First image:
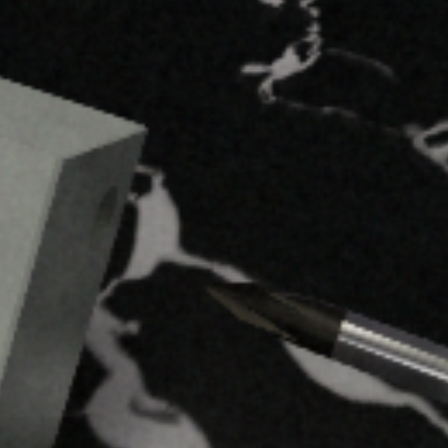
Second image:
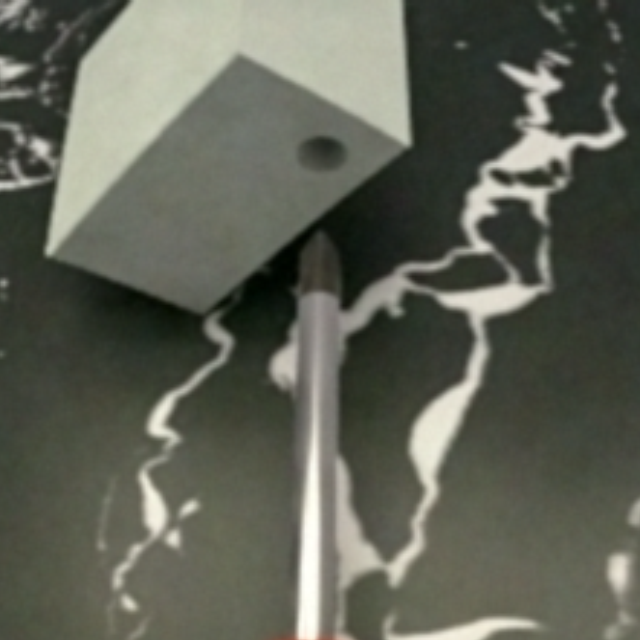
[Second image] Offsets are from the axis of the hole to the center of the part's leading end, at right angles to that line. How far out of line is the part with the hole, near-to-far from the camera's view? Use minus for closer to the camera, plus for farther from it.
+5.3 mm
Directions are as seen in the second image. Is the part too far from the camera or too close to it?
Too far from the camera, by 5.3 mm.
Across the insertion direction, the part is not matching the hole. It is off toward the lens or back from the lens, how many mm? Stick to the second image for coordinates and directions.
Back from the lens, 5.3 mm.
